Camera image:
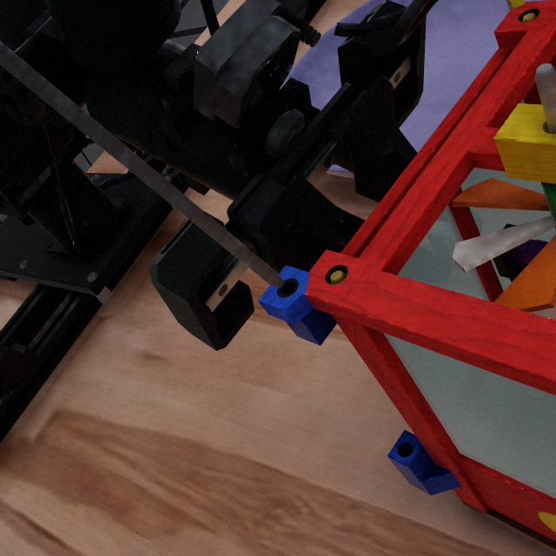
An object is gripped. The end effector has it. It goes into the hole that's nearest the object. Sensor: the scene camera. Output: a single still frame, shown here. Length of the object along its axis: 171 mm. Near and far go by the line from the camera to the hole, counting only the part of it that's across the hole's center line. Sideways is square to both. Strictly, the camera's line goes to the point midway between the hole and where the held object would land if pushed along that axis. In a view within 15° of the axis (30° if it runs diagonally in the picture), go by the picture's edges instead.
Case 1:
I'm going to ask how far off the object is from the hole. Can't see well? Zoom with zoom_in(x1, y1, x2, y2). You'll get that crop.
zoom_in(220, 240, 320, 340)
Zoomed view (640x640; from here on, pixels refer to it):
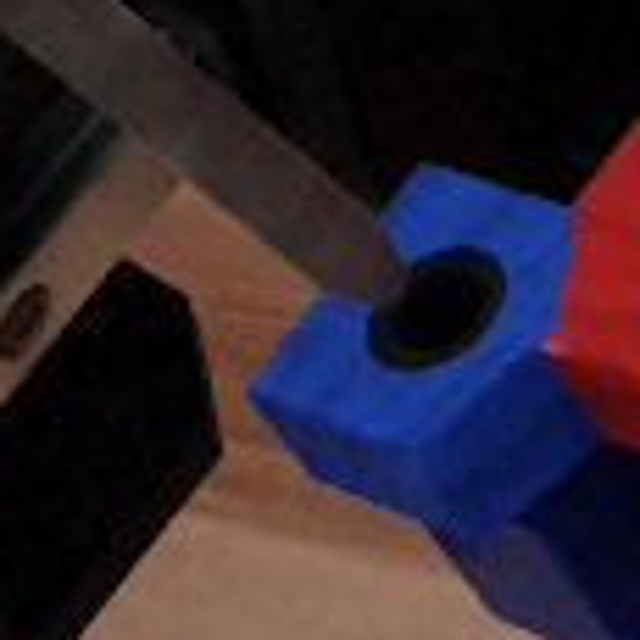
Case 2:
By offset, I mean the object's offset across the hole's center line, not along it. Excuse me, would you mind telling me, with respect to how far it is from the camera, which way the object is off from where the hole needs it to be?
Too near the camera
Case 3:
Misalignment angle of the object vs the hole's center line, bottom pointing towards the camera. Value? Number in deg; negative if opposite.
8
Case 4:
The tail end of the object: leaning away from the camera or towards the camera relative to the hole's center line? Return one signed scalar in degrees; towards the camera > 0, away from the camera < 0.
-8
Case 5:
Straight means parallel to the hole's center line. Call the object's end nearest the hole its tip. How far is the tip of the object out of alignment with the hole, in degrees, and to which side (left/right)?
12 degrees, right
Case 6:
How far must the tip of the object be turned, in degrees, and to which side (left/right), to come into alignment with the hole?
12 degrees, left
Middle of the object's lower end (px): (395, 292)
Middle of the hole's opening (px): (435, 308)
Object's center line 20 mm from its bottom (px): (115, 60)
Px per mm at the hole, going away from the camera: 12.8
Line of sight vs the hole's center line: 50°
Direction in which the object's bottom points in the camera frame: [0.66, 0.55, 0.51]
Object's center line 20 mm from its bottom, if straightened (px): (198, 26)
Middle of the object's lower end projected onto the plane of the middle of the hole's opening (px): (440, 351)
